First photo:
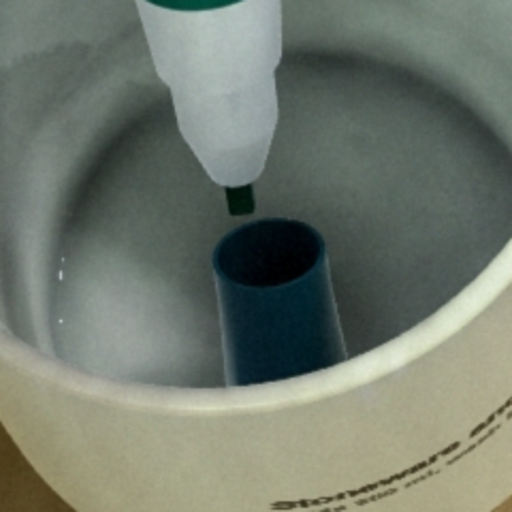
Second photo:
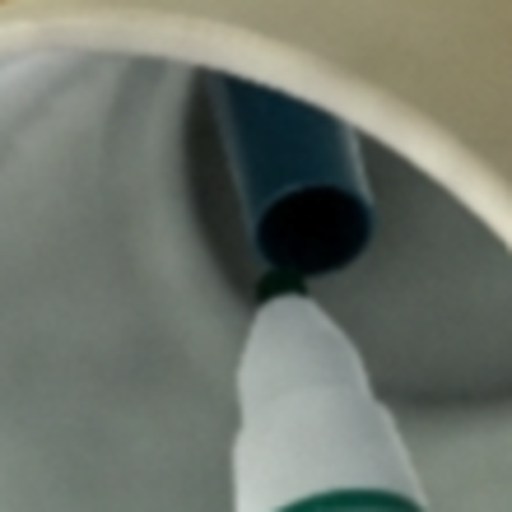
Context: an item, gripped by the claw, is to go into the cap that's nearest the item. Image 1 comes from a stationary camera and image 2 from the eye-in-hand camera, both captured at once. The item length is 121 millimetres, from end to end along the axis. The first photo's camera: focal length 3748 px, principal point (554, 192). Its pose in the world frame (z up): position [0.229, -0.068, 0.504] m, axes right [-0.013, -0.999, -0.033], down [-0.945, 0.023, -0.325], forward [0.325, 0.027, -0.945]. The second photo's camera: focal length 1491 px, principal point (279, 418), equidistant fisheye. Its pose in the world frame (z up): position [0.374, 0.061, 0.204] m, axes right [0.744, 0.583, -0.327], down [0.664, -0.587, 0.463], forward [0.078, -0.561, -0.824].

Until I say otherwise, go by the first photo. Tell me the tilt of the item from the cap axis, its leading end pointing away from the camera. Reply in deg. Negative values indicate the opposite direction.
0
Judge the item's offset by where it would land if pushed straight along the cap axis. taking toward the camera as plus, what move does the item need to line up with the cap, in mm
-6.8 mm
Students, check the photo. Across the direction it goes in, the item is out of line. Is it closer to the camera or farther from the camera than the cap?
Closer
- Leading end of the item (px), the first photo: (244, 214)
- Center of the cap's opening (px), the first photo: (268, 253)
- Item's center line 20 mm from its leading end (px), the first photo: (223, 84)
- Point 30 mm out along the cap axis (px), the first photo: (239, 64)
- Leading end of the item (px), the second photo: (284, 272)
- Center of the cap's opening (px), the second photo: (313, 230)
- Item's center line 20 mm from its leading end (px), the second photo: (314, 409)
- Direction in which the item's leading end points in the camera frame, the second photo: [-0.14, -0.73, 0.67]
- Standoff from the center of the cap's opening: 12.3 mm
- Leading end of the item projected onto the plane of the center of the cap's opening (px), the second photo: (268, 199)
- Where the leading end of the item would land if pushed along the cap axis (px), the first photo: (256, 290)
